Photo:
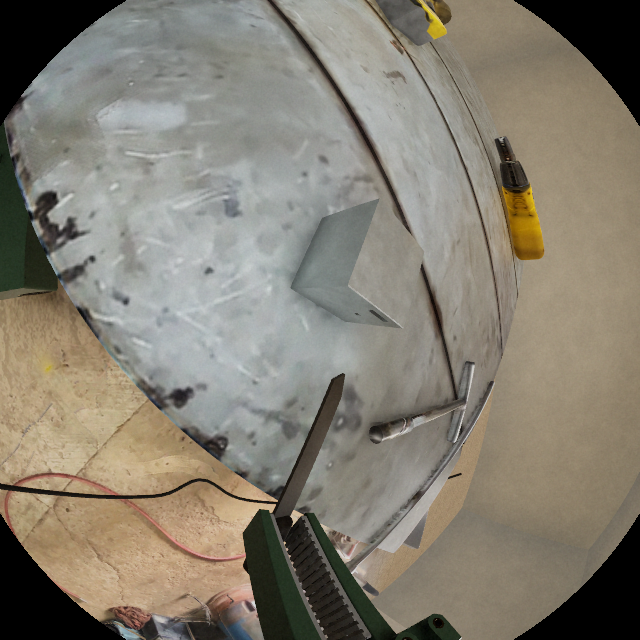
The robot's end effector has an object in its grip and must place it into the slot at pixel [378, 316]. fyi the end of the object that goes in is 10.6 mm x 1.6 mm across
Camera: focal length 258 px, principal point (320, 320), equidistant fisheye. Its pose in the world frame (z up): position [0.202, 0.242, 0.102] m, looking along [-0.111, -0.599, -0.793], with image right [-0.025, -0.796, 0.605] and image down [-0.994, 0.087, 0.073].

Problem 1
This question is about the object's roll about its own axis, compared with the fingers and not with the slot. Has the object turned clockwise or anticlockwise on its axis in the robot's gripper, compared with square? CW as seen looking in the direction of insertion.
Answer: Clockwise
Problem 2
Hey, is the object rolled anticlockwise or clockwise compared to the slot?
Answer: Clockwise
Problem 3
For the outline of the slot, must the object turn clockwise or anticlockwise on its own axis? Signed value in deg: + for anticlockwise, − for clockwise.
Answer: 11
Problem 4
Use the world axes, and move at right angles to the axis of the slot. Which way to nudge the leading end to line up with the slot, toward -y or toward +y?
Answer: +y
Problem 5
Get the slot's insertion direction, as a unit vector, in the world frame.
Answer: [0.88, -0.48, 0.00]
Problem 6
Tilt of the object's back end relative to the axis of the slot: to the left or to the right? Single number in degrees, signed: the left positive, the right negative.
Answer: 1
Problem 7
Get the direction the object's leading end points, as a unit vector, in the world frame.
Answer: [0.88, -0.48, 0.02]
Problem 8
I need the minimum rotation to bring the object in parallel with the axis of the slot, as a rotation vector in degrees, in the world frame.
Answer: [0, 1, 0]
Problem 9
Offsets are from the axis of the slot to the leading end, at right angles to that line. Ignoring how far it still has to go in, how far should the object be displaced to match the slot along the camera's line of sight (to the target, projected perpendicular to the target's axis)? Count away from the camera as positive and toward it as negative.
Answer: -8 mm
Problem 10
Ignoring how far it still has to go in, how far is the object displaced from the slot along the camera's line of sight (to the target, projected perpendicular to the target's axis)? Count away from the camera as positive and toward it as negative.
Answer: +8 mm
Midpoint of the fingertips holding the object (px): (280, 530)
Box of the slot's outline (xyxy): [366, 309, 388, 322]
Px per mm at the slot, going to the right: 2.4
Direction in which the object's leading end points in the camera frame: [0.37, -0.91, 0.18]
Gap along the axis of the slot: 2.7 cm
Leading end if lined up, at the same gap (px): (356, 377)
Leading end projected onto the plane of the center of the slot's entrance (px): (363, 316)
